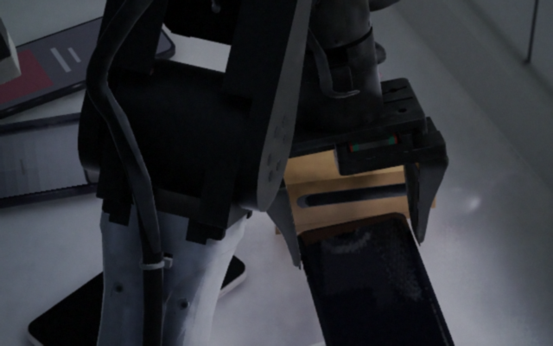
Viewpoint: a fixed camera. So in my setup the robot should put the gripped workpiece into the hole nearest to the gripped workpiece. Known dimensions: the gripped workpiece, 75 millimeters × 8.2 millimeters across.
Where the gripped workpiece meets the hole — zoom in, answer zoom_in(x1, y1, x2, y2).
zoom_in(250, 126, 470, 346)
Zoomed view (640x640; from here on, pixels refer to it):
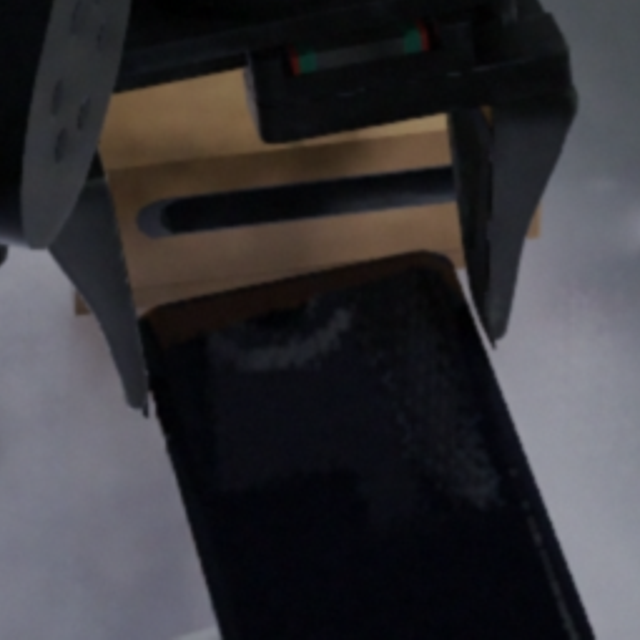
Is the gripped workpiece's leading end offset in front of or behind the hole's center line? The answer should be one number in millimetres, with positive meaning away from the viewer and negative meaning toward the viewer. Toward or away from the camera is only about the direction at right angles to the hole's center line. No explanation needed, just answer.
8
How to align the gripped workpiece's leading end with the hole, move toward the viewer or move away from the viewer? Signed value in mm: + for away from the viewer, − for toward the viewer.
-8
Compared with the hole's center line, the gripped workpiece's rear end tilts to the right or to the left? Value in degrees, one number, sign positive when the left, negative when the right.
1
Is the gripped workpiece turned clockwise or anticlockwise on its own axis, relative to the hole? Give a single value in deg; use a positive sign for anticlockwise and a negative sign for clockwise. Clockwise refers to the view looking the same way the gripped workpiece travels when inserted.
6
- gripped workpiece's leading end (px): (288, 284)
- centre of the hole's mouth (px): (322, 198)
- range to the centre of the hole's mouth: 124.4 cm
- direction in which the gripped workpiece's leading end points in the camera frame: [-0.15, -0.53, 0.83]
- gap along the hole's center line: 17 mm
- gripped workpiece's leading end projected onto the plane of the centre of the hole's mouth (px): (274, 245)
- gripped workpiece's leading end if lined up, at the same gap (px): (336, 237)
